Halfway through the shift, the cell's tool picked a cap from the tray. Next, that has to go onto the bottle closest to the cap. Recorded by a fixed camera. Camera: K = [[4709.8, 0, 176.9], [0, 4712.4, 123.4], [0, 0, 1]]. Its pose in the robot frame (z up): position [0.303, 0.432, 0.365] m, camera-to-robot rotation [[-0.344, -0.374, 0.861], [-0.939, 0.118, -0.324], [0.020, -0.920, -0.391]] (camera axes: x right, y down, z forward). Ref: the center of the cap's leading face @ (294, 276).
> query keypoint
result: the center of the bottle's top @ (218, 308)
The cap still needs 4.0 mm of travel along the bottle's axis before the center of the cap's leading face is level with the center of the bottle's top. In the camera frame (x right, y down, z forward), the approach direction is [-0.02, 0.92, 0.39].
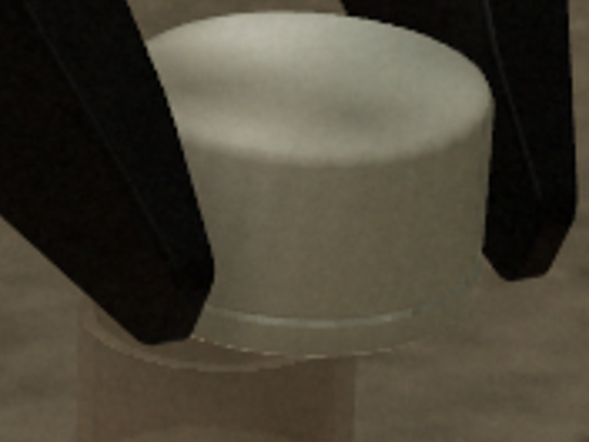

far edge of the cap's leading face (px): (295, 200)
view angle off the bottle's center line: 65 degrees
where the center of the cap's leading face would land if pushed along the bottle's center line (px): (293, 317)
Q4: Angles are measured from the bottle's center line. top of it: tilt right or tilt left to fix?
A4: left
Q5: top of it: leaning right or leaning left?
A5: right
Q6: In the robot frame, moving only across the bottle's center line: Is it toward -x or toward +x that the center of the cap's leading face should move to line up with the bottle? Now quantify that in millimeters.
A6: 3.8 mm +x
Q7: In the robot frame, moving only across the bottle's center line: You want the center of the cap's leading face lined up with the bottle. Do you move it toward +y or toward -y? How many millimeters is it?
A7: 5.6 mm +y
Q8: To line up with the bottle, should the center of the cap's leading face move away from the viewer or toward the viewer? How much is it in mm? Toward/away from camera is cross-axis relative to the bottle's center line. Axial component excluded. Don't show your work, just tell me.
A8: 1.4 mm away
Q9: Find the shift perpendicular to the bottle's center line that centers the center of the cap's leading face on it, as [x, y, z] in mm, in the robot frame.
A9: [3.8, 5.6, 0.0]
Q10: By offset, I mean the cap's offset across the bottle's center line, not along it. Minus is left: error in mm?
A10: 6.6 mm
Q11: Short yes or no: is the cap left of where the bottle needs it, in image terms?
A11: No
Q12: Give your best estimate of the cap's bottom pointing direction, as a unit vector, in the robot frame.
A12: [0.02, 0.02, -1.00]
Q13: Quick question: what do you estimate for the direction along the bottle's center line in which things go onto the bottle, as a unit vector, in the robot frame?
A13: [0.00, 0.00, -1.00]
